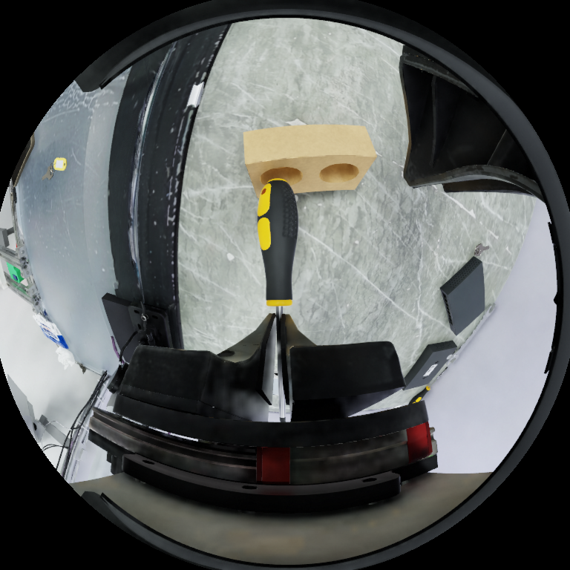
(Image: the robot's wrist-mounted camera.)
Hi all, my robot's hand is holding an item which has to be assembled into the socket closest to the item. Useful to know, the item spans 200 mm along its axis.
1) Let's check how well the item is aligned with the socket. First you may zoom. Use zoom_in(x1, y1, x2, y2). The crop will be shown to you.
zoom_in(190, 130, 350, 290)
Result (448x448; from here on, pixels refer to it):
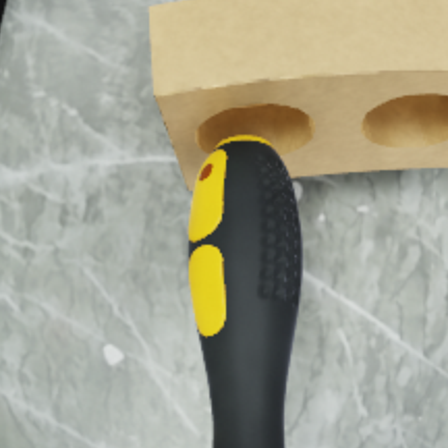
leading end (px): [244, 148]
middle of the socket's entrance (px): [255, 134]
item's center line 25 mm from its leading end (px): [244, 220]
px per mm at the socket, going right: 3.3
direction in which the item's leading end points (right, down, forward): [-0.02, -1.00, 0.09]
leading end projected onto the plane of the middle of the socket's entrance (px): [242, 138]
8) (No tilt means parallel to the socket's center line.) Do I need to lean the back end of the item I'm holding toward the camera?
No.
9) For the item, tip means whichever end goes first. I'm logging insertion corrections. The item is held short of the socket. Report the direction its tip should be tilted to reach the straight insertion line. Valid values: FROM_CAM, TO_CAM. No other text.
TO_CAM
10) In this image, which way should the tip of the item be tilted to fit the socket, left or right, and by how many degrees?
Left, 6 degrees
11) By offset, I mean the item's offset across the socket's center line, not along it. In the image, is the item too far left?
Yes
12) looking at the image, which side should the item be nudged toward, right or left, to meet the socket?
right
